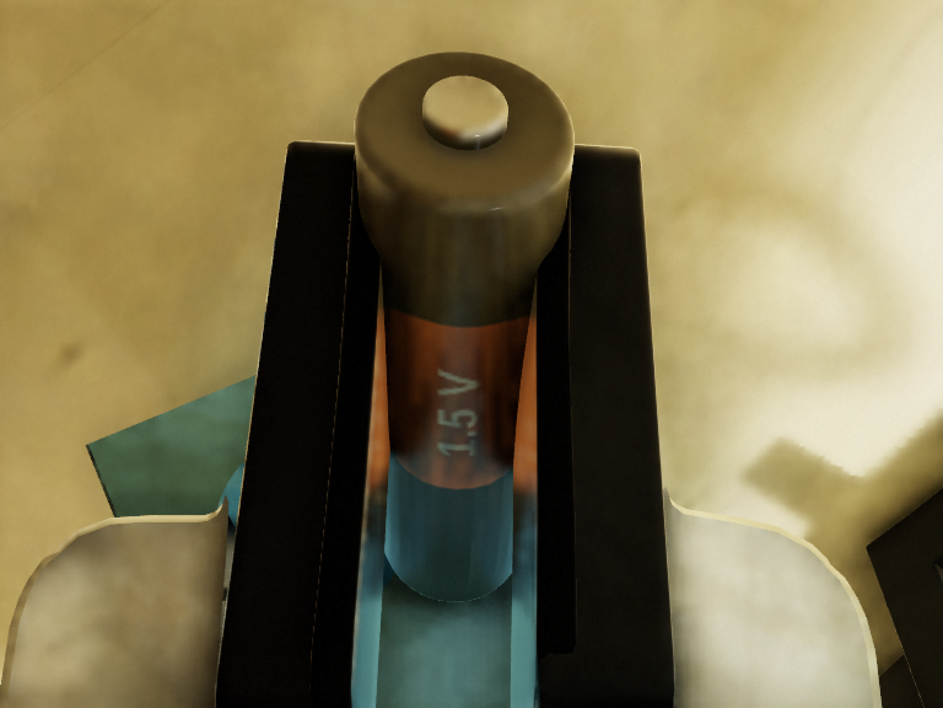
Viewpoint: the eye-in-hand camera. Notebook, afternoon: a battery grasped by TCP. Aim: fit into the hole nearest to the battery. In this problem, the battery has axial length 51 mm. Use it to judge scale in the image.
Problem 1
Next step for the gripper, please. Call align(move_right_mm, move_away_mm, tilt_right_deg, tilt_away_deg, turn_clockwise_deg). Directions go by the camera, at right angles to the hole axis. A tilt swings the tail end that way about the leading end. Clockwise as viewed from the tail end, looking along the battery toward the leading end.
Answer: align(-13.1, 2.9, -1, -4, 0)
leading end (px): (451, 537)
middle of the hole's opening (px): (312, 521)
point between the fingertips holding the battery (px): (460, 229)
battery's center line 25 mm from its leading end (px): (464, 382)
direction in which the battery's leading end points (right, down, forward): [-0.05, 0.61, 0.79]
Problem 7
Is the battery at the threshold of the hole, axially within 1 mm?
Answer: yes
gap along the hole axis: 0.5 mm
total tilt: 4°
